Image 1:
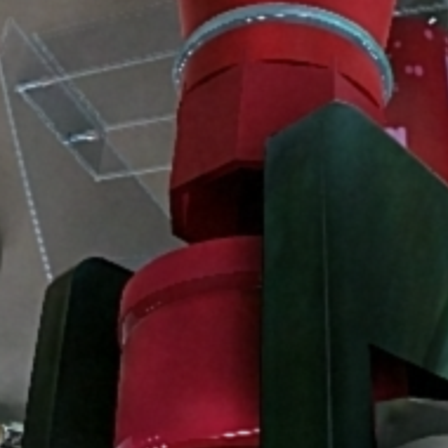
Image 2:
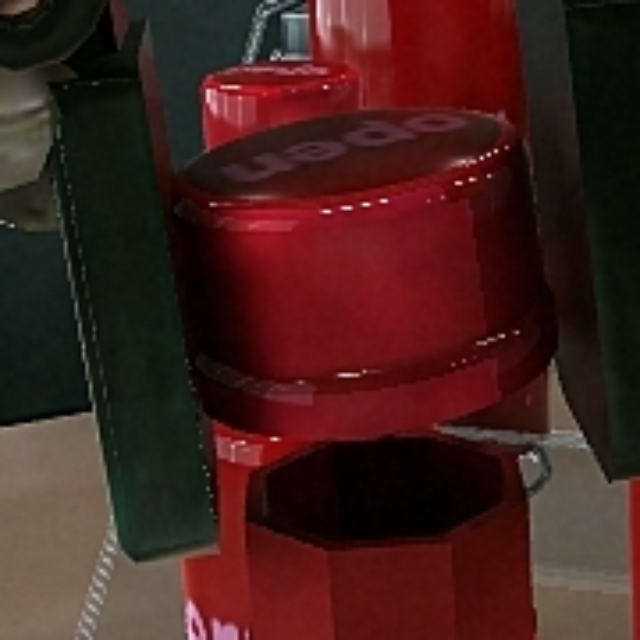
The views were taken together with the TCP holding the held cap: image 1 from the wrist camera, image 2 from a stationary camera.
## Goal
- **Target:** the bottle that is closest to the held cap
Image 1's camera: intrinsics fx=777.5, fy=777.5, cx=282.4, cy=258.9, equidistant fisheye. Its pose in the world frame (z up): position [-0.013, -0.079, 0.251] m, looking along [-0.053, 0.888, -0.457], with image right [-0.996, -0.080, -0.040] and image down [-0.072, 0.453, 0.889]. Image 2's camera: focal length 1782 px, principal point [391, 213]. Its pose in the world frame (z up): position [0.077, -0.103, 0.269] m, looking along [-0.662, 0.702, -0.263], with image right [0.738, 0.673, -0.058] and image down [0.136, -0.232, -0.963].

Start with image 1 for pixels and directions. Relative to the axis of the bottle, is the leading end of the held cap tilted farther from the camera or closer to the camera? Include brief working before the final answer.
Leading end at [267, 315]
10 mm back along its center line: [267, 409]
If it were straight, that would be at [262, 412]
The difference has a component of 2.1 px closer to the camera
At about 2.9 px/mm, that's 2.1 / 2.9 = 0.7 mm
Its back end leans asin(0.7 / 10) = 4° that way, so its leading end points farther from the camera
Answer: farther
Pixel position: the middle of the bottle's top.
[274, 221]
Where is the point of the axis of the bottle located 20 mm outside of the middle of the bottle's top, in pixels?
[265, 403]
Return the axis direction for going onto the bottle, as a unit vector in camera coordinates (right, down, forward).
[0.04, -0.89, 0.46]
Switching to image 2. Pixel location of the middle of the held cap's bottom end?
[375, 359]
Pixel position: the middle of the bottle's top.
[384, 485]
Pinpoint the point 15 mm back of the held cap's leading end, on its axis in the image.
[347, 179]
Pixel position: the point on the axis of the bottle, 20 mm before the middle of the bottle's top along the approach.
[369, 249]
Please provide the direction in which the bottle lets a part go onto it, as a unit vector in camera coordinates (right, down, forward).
[0.06, 0.96, 0.26]
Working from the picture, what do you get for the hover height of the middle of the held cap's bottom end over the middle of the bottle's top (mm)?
11.0 mm
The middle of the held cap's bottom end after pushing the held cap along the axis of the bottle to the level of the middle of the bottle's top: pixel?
[383, 488]
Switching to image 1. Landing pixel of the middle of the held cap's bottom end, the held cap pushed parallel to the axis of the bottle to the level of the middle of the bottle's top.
[272, 219]
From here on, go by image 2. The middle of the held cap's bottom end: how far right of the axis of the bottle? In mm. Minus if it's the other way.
-0.1
